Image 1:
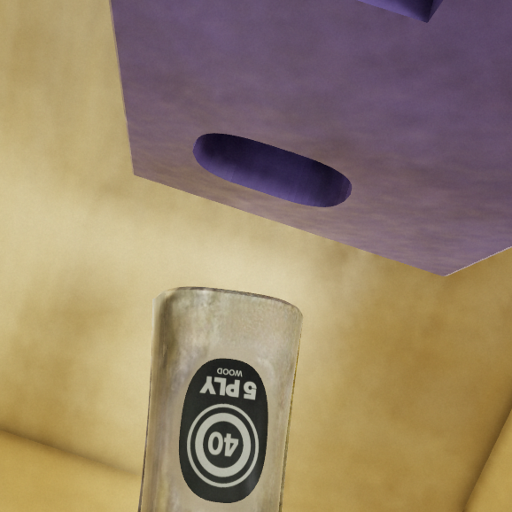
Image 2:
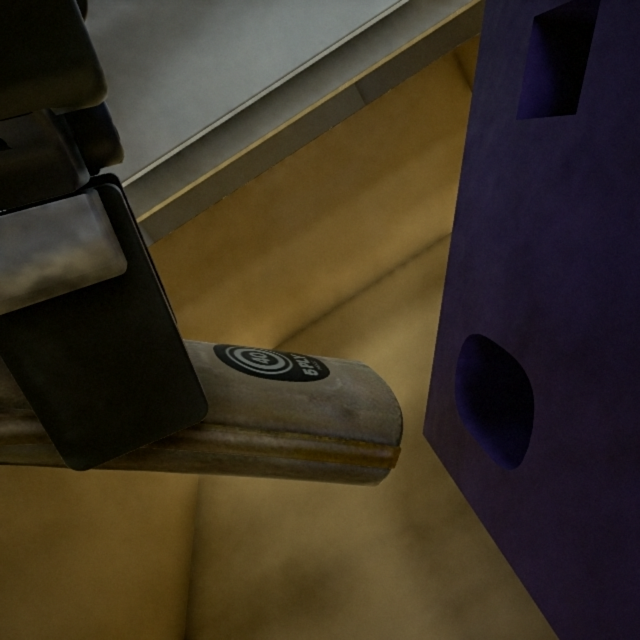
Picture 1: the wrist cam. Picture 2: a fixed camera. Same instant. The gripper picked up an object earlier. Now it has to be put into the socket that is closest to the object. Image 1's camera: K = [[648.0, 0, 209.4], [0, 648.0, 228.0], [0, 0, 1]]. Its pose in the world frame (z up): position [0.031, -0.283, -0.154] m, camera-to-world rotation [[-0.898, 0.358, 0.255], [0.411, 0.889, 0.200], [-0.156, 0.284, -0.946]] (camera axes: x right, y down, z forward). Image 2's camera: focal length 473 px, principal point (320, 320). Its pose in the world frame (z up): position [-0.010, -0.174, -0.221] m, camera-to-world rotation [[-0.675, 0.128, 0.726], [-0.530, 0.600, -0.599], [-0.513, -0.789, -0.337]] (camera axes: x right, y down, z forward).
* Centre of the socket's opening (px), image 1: (270, 172)
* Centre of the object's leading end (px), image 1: (227, 309)
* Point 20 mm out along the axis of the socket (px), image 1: (245, 253)
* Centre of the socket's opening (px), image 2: (488, 397)
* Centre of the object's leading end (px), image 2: (366, 419)
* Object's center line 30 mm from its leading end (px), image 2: (251, 407)
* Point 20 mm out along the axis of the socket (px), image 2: (415, 400)
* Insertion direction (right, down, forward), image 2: [0.98, -0.01, 0.18]
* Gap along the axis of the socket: 32.3 mm
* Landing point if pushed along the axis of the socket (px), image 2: (485, 414)
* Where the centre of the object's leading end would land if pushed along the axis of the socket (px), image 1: (268, 180)

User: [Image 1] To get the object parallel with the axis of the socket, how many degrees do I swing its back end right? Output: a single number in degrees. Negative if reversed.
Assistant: -10

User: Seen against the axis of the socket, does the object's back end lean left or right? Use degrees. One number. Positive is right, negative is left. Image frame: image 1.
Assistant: 10

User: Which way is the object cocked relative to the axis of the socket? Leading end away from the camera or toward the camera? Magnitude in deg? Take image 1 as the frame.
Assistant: Away, 15 deg

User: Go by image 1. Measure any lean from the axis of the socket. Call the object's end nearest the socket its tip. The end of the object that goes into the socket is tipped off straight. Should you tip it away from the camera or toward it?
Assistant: toward

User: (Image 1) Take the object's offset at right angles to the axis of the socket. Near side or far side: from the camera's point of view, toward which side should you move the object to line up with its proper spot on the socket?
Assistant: Near side

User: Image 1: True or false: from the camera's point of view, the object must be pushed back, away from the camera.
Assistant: False

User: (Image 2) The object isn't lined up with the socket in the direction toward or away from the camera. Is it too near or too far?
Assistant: Too far

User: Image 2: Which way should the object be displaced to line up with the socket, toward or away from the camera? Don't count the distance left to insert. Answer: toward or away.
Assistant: toward
